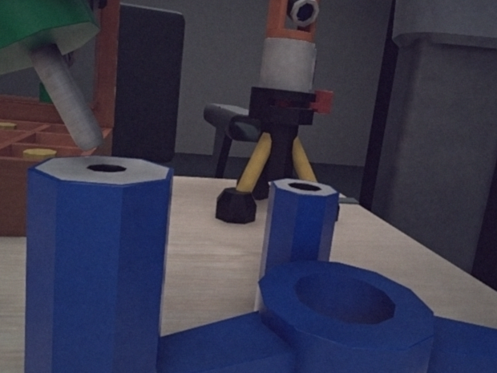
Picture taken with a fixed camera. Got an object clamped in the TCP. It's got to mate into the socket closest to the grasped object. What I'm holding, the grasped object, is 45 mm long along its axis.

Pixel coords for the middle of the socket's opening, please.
x=107, y=168
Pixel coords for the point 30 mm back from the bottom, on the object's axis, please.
x=38, y=42
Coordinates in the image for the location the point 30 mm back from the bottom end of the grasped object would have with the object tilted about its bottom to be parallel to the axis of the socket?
x=100, y=32
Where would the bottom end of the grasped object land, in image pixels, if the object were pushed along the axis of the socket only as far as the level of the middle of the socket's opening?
x=93, y=168
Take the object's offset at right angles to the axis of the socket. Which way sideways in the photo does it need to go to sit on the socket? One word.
right
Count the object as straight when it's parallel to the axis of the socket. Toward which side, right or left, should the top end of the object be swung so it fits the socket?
right
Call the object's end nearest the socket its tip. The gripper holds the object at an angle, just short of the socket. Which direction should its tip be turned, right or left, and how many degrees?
Left, 29 degrees
